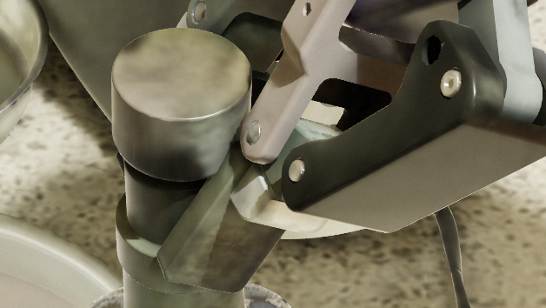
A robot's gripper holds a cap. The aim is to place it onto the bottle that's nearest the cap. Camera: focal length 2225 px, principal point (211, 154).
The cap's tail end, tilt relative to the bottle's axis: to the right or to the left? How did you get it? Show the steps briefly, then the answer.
Lower end at (180, 136)
10 mm back along its center line: (181, 103)
If it were straight, that would be at (179, 102)
The difference has a component of 1.9 px to the right
At about 4.6 px/mm, that's 1.9 / 4.6 = 0.4 mm
Its tail end leans asin(0.4 / 10) = 2° that way, so its lower end points to the left
So: Right
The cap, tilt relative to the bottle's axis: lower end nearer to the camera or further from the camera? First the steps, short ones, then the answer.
Lower end at (180, 136)
10 mm back along its center line: (181, 103)
If it were straight, that would be at (179, 102)
The difference has a component of 0.9 px nearer to the camera
At about 3.0 px/mm, that's 0.9 / 3.0 = 0.3 mm
Its tail end leans asin(0.3 / 10) = 2° that way, so its lower end points further from the camera
So: Further
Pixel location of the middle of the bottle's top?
(179, 154)
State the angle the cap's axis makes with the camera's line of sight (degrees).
47°
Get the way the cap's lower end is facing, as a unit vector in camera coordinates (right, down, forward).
[-0.02, 0.72, 0.69]
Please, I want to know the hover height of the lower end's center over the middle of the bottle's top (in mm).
5.7 mm
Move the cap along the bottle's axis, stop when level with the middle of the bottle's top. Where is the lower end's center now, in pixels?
(181, 155)
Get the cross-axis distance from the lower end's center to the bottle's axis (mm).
0.8 mm
